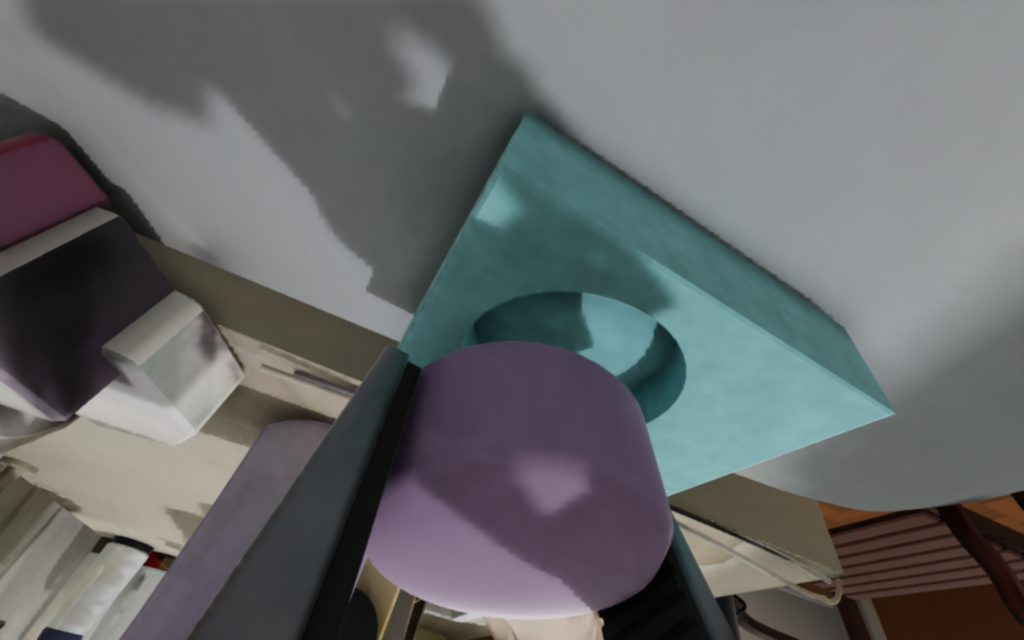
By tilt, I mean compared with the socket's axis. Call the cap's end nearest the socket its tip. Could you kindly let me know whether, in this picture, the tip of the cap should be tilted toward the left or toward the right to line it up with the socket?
The tip should be tilted toward the right.

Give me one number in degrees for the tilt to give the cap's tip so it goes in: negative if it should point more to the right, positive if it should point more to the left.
-7°

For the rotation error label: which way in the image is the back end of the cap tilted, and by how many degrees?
Right, 7°

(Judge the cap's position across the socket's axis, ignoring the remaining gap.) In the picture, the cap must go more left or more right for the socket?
More right

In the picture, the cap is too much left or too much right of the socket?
Too much left

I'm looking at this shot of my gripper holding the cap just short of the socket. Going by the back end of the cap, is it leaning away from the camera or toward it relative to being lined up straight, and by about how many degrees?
Toward the camera, 10°

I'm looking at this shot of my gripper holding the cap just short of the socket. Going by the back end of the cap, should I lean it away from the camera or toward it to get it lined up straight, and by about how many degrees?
Away from the camera, 10°
